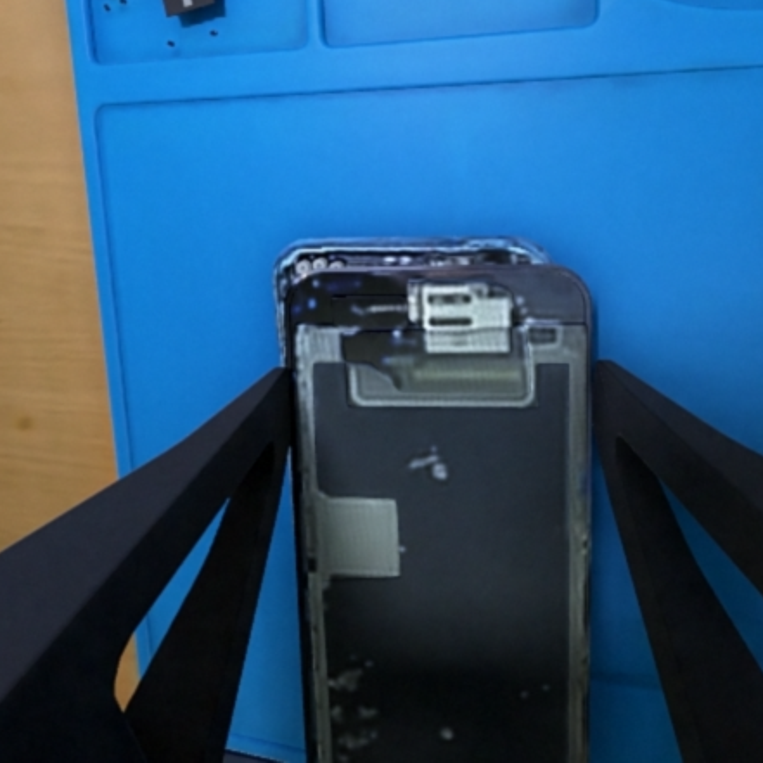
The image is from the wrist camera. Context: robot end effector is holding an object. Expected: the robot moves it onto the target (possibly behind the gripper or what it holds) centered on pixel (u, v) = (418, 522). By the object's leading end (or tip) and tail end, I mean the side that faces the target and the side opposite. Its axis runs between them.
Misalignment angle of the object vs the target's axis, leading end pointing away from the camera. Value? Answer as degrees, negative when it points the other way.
3
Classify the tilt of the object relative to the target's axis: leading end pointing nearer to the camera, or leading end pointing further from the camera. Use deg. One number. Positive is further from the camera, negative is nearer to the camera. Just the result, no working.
3
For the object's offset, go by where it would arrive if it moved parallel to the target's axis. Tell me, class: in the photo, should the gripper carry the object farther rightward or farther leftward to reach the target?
It should carry it farther leftward.
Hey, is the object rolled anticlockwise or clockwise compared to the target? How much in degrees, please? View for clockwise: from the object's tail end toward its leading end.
clockwise, 1 deg
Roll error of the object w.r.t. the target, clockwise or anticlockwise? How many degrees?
clockwise, 1 deg
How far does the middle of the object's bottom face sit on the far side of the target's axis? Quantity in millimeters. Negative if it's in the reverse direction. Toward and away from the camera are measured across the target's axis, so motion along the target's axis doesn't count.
2.0
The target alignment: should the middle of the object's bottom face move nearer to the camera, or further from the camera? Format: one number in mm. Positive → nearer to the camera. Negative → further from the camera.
2.0
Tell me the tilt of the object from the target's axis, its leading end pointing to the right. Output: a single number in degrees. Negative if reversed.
-8
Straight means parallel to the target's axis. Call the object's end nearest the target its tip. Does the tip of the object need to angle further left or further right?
Further right
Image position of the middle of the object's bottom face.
(440, 564)
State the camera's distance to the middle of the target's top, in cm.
14.7 cm
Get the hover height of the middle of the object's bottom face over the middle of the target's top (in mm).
7.6 mm
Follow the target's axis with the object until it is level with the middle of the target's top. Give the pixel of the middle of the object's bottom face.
(445, 539)
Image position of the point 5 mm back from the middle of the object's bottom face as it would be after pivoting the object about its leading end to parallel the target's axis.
(436, 582)
